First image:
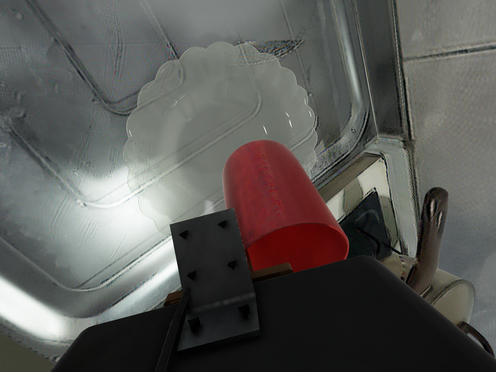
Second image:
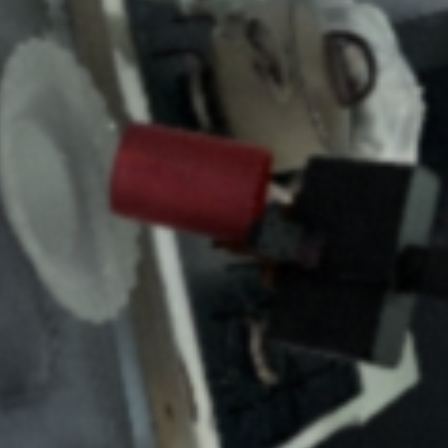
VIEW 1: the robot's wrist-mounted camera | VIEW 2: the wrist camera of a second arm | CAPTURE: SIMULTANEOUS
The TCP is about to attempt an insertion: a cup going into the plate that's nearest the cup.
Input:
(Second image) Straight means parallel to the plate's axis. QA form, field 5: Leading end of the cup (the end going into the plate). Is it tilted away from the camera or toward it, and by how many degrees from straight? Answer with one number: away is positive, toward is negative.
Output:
-8°
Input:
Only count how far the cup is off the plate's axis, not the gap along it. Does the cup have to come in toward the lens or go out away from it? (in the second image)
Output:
in
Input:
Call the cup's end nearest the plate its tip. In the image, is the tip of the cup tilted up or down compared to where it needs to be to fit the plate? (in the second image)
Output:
up
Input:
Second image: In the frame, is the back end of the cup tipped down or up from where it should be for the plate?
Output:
down
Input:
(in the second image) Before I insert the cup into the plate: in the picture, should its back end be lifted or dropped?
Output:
Lifted
